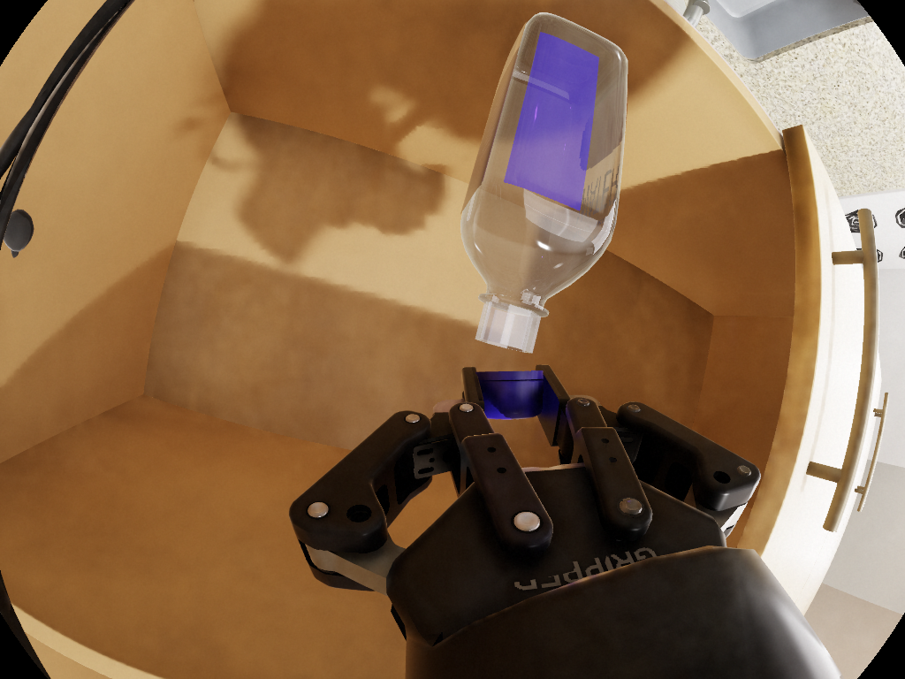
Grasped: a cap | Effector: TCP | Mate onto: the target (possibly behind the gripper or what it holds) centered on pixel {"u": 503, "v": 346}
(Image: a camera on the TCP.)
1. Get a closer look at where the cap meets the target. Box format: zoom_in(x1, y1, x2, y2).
zoom_in(430, 320, 570, 460)
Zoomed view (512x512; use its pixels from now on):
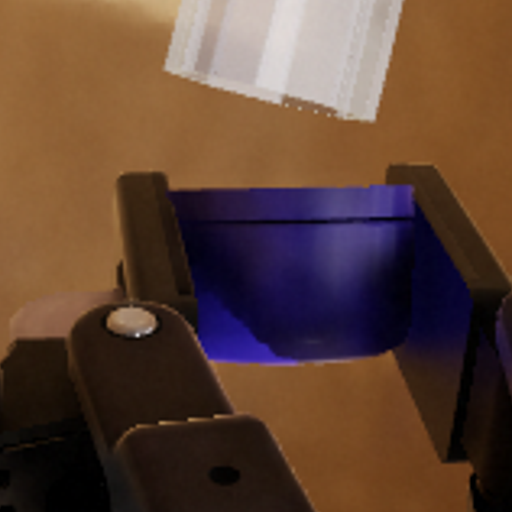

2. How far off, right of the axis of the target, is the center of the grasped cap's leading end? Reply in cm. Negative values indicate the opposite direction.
0.50

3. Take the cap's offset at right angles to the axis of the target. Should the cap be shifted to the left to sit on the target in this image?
Yes

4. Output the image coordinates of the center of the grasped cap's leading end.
[286, 188]

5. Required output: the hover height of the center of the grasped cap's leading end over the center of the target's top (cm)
1.01

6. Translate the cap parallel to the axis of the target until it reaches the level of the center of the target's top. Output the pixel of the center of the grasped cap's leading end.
[307, 107]

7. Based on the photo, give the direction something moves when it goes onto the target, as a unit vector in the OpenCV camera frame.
[0.25, -0.97, 0.04]

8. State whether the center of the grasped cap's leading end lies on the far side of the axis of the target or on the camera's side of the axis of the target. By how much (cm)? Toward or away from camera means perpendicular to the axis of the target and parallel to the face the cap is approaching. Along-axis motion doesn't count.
Hard to tell from this view: probably between 0.10 cm to the camera's side and 2.60 cm to the far side. A closer look or another angle would help.

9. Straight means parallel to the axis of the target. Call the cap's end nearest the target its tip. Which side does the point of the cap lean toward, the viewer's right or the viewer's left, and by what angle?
The viewer's left, 15°

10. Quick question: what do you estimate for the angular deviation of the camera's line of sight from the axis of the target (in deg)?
87

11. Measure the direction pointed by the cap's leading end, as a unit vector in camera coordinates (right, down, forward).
[-0.01, -1.00, 0.09]

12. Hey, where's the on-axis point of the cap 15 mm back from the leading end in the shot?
[287, 311]

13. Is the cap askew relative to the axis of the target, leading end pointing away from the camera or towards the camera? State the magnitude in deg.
1 degree away

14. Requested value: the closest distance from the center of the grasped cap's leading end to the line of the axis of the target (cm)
0.72
